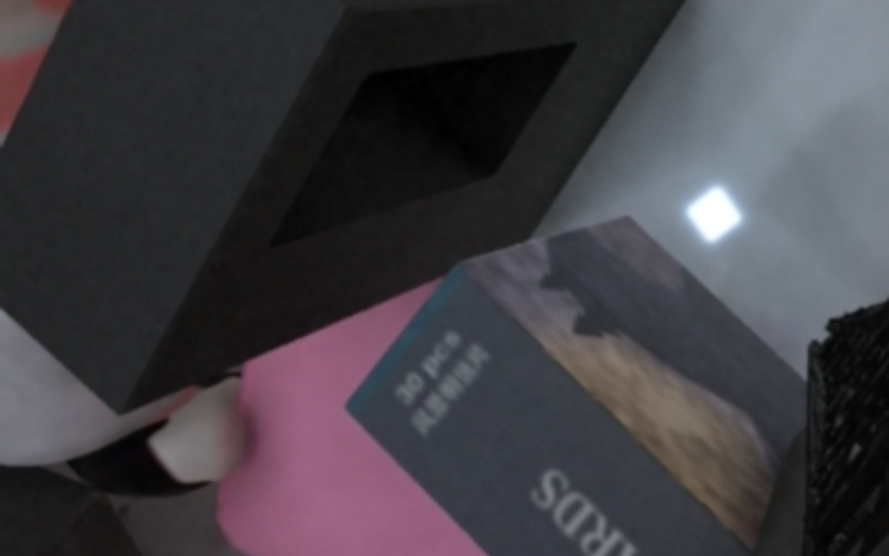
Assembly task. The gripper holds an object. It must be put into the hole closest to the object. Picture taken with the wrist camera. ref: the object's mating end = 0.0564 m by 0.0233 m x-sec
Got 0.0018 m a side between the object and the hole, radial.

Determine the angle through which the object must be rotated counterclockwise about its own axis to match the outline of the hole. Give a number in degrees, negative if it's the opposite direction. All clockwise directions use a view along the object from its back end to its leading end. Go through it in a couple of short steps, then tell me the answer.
Across its leading end, its midline runs from [449, 359] to [553, 231]
Matched to the hole, that would run from [453, 358] to [550, 232]
So it's rolled about 5° clockwise
=> 5

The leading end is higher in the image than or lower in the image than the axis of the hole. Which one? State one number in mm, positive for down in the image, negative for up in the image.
11.8

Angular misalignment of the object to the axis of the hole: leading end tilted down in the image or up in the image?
Up

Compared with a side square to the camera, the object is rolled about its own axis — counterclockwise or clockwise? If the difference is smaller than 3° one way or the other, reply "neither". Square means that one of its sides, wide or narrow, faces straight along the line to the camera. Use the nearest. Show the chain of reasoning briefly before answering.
Across its leading end, its midline runs from [449, 359] to [553, 231]
Square to the camera, that would run from [437, 361] to [563, 233]
So it's rolled about 23° counterclockwise
=> Counterclockwise

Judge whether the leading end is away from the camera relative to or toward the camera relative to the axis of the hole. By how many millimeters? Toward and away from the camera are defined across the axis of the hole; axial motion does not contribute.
5.9 mm toward

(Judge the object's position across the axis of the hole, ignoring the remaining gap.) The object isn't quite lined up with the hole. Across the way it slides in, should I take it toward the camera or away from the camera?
away

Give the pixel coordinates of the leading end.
[501, 296]

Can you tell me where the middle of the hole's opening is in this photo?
[441, 132]

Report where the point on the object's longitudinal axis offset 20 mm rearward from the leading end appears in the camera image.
[610, 402]

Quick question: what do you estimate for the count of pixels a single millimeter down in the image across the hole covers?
7.2

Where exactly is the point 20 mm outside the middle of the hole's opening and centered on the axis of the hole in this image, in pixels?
[549, 221]

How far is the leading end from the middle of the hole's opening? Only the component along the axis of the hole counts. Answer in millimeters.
22.9 mm

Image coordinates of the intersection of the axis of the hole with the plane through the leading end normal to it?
[566, 234]
